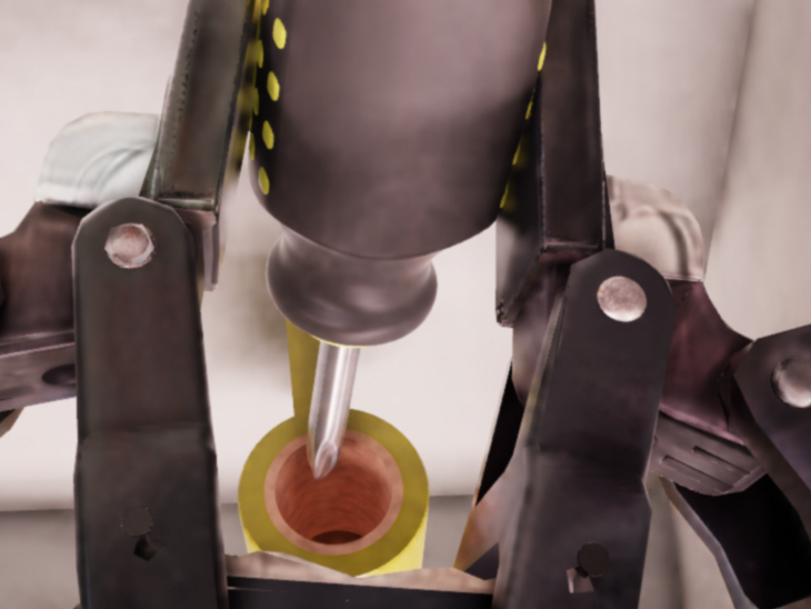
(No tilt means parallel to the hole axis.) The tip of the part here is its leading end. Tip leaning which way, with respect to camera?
Toward the camera.
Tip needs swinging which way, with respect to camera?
Away from the camera.
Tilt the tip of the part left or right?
Right
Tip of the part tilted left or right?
Left
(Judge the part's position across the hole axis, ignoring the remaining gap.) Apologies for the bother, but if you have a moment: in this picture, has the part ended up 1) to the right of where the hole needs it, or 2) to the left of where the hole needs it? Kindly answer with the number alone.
2
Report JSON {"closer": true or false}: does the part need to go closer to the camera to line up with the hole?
{"closer": true}
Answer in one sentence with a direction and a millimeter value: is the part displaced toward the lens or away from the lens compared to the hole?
It is displaced 2 mm away from the lens.
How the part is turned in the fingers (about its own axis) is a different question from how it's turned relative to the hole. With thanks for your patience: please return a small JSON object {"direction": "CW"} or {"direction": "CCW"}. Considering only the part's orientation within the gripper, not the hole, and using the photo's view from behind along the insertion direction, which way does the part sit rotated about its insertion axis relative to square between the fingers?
{"direction": "CCW"}
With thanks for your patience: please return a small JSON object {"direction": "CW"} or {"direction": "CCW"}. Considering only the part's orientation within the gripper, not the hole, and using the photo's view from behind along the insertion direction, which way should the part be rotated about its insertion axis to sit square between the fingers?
{"direction": "CW"}
